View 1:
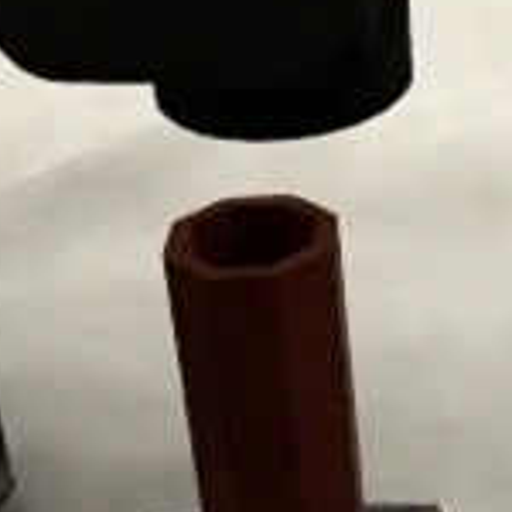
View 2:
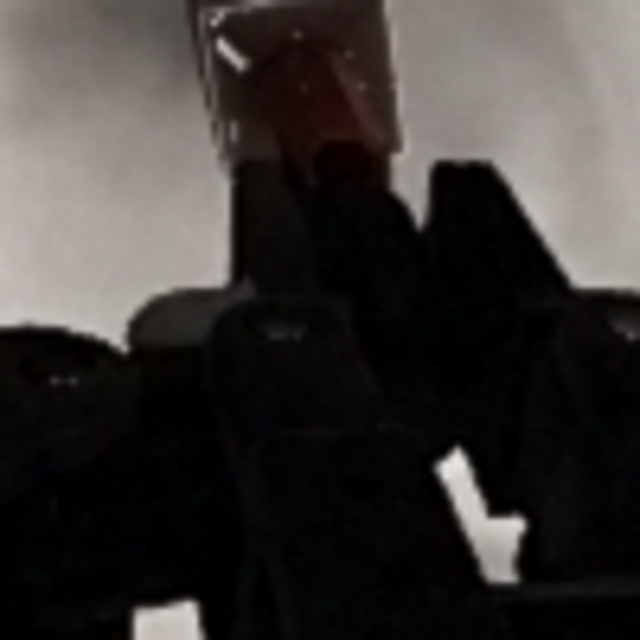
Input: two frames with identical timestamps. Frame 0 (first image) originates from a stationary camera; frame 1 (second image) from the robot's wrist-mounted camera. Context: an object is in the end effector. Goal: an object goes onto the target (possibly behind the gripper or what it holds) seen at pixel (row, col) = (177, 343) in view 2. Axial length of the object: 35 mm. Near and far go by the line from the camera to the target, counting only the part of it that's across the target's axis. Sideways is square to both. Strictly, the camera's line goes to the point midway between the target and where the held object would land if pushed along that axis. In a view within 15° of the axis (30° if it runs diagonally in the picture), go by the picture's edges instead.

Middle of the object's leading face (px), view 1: [283, 87]
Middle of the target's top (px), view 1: [251, 234]
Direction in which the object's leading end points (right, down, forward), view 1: [0.10, 0.85, 0.52]
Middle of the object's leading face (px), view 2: [345, 246]
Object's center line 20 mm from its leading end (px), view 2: [374, 329]
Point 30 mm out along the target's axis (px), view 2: [387, 286]
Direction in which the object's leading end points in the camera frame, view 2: [0.01, -0.39, 0.92]
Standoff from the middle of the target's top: 11.6 mm
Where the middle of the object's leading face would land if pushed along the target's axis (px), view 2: [331, 206]
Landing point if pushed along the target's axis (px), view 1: [300, 243]
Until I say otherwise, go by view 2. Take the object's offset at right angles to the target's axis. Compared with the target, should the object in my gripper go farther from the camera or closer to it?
It should go closer to the camera.
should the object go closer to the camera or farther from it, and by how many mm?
closer to the camera, 2.9 mm
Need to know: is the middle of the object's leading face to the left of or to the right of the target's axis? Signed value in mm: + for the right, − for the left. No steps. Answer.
-2.6
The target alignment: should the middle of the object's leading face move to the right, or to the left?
Right
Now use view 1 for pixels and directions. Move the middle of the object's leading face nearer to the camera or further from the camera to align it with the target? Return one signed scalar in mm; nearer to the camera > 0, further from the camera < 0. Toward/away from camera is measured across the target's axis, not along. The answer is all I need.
-2.2
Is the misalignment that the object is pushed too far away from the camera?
No
